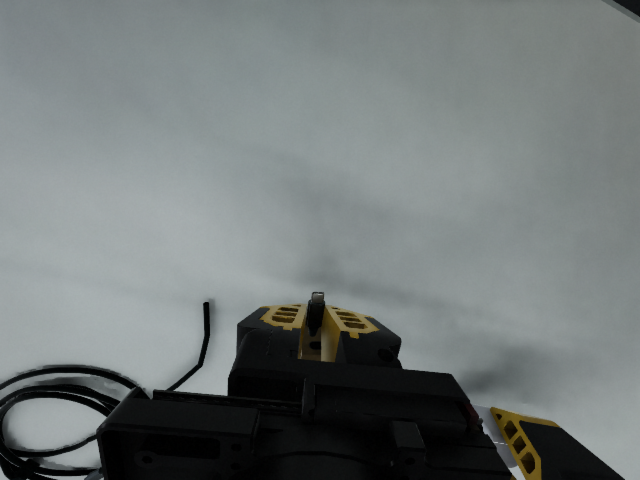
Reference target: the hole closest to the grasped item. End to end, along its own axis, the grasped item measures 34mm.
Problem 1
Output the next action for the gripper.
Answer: Shift the grasped item 5.2 mm right and 4.1 mm away from the camera. Then slide it straight in.
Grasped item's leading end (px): (312, 334)
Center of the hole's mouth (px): (318, 345)
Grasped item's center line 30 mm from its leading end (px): (317, 298)
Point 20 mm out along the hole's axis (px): (321, 322)
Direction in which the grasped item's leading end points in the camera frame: [-0.12, 0.93, 0.35]
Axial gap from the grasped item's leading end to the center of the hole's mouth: 12.5 mm
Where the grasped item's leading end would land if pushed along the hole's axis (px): (310, 348)
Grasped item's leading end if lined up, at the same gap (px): (320, 331)
